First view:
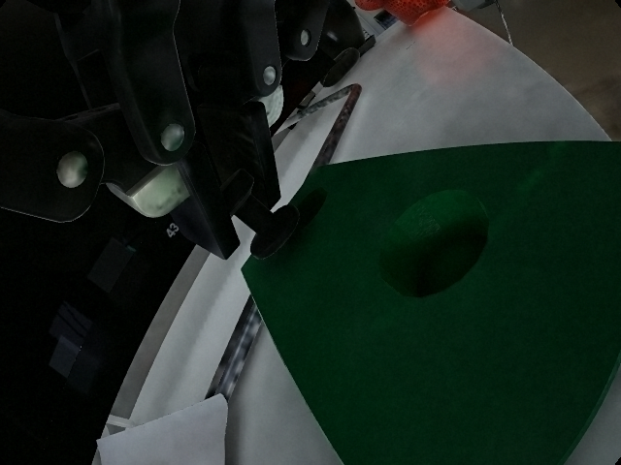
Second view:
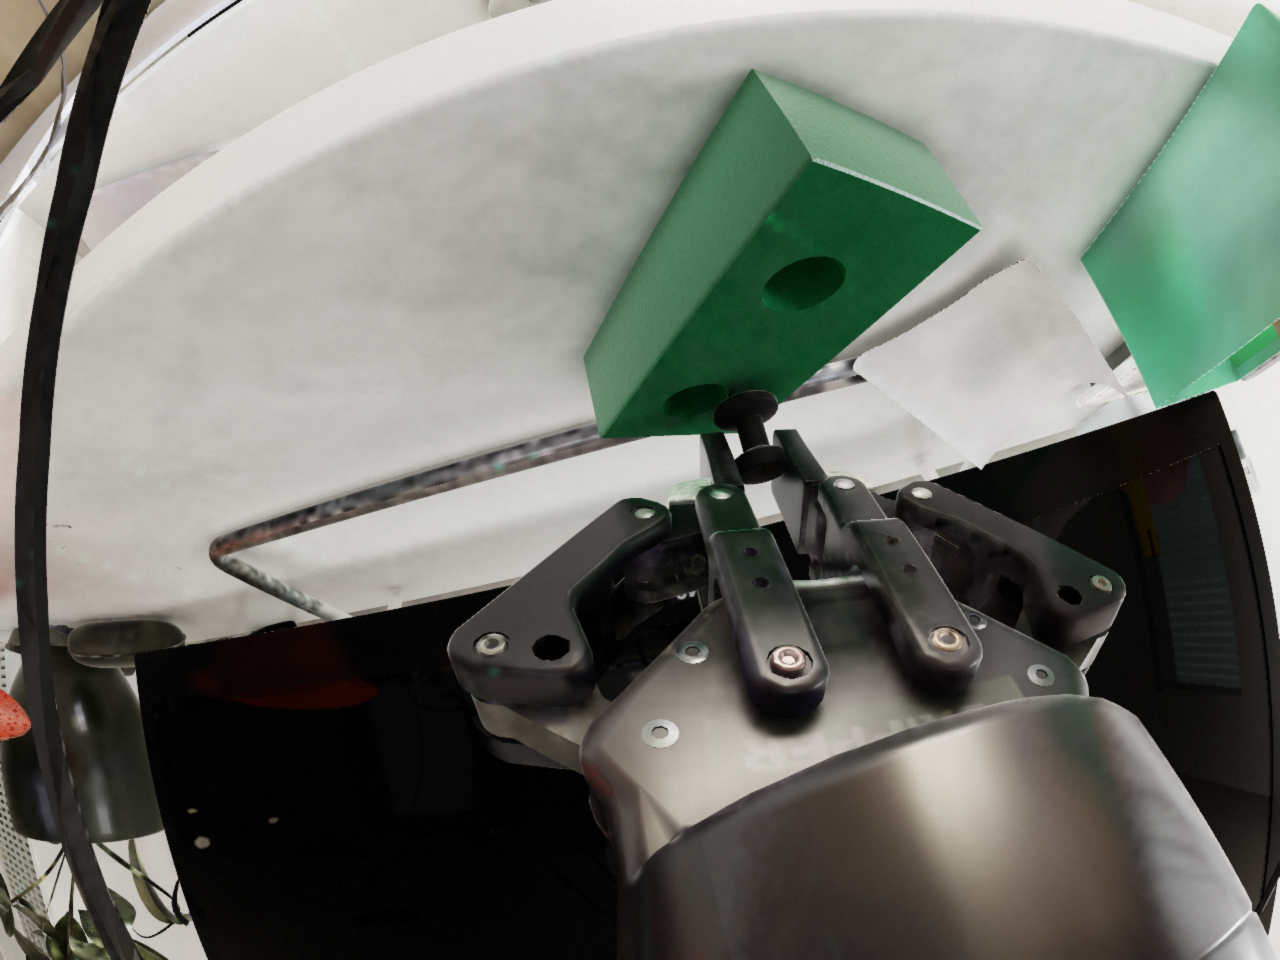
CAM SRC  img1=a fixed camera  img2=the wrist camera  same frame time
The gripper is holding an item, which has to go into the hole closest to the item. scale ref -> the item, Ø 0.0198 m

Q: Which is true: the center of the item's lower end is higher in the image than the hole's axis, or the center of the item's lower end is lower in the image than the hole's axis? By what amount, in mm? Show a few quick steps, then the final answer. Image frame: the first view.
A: Leading end at (277, 234), hole at (306, 210)
Gap along the axis ≈ 4.9 mm
Pushed straight in, it lands at (289, 242)
Its miss has a component of 36.0 px down in the image
Scale that way ≈ 3.04 px/mm
Offset = 36.0 / 3.04 = 11.8 mm
So: lower, 11.8 mm

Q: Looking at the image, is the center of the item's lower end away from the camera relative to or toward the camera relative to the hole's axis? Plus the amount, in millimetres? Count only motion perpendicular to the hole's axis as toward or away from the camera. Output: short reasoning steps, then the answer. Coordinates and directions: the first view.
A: The first view: leading end at (277, 234), hole at (306, 210)
The second view: leading end at (744, 406), hole at (695, 401)
Let g be the gap along the axis, d the offset away from the first view's camera, and s the offset downward in the first view
s ≈ 11.9 mm
In the first view it looks 2.1 mm out along the axis: 0.95 g + 0.33 d - 0.02 s = 2.1
In the second view it looks 13.5 mm across the axis (right is positive): -0.64 d + 0.77 s = 13.5
Solving: g = 4.8 mm, d = -6.8 mm
So: toward, 6.8 mm

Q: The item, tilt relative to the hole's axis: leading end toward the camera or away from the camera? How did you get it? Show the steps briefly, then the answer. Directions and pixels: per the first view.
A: If it were straight, the item would be seen about 73° from end-on
It's seen about 70° from end-on
Its rear end leans 73 - 70 = 3° toward the camera, so its leading end points away from the camera
So: away
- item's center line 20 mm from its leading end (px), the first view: (228, 192)
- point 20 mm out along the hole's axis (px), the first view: (260, 173)
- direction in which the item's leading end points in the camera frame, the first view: [0.67, 0.61, 0.43]
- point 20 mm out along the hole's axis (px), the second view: (713, 463)
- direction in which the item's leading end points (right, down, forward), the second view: [-0.18, -0.91, 0.37]
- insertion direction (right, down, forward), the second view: [-0.21, -0.93, 0.31]
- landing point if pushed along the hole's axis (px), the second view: (739, 392)

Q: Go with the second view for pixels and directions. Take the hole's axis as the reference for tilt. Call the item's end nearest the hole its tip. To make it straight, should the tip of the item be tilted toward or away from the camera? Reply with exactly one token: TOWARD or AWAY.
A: TOWARD

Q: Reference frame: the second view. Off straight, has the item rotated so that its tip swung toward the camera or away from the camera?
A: Away from the camera

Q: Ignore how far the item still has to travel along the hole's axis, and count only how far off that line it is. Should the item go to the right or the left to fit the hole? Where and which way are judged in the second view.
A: It should go to the left.

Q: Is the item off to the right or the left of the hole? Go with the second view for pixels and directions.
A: It's off to the right.
